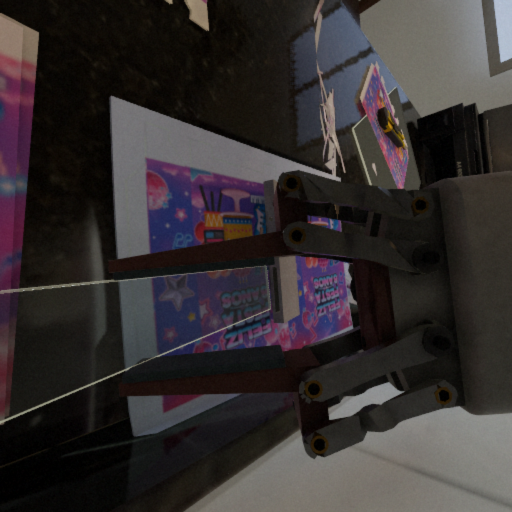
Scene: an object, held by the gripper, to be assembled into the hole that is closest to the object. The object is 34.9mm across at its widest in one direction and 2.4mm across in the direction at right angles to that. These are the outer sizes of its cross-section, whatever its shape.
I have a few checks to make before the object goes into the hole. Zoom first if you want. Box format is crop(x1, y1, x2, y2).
crop(170, 230, 310, 370)
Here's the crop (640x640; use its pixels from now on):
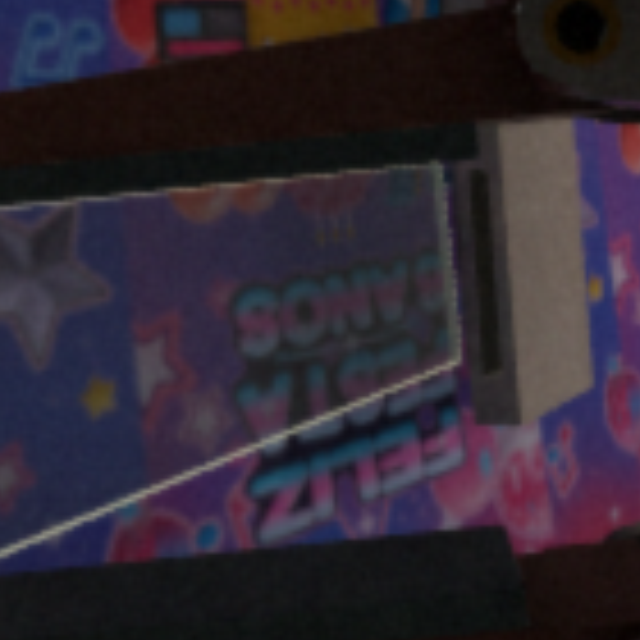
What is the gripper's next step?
Move the object 3.6 mm down in the image and 3.5 mm towards the camera. Then slide it straight in.
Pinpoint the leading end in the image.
(447, 260)
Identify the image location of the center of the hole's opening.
(485, 272)
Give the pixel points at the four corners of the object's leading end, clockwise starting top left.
(430, 160), (443, 159), (464, 361), (452, 361)
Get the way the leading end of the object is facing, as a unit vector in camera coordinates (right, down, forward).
[0.46, -0.02, 0.89]
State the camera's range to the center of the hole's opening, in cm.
23.4 cm
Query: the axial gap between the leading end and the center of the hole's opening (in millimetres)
6.2 mm
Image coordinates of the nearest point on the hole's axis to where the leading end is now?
(470, 276)
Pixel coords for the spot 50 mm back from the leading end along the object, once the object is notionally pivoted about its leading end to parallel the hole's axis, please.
(295, 295)
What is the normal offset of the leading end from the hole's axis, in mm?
5.0 mm
